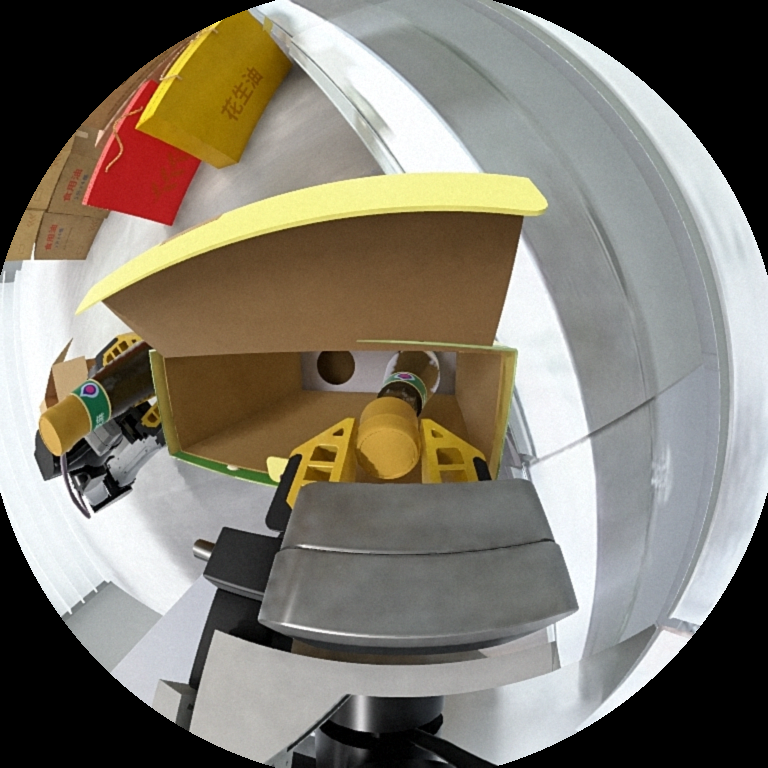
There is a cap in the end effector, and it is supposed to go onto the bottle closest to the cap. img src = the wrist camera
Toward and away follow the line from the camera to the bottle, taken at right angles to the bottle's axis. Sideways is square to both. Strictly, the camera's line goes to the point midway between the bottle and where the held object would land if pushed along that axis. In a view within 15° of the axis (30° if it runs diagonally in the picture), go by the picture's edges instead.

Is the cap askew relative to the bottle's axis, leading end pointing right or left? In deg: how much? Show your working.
Leading end at [388, 423]
30 mm back along its center line: [387, 450]
If it were straight, that would be at [378, 443]
The difference has a component of 10.8 px right
At about 2.04 px/mm, that's 10.8 / 2.04 = 5.3 mm
Its rear end leans asin(5.3 / 30) = 10° that way, so its leading end points left
Answer: Left, 10°

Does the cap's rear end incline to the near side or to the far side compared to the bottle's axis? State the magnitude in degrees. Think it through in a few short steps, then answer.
Leading end at [388, 423]
30 mm back along its center line: [387, 450]
If it were straight, that would be at [378, 443]
The difference has a component of 2.7 px to the far side
At about 1.81 px/mm, that's 2.7 / 1.81 = 1.5 mm
Its rear end leans asin(1.5 / 30) = 3° that way, so its leading end points to the near side
Answer: Far side, 3°

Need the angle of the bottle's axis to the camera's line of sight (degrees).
21°

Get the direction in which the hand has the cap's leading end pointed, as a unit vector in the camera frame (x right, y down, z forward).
[0.05, -0.32, 0.95]

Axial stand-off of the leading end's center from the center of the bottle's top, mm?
12.6 mm

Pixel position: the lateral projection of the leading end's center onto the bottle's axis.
[389, 423]
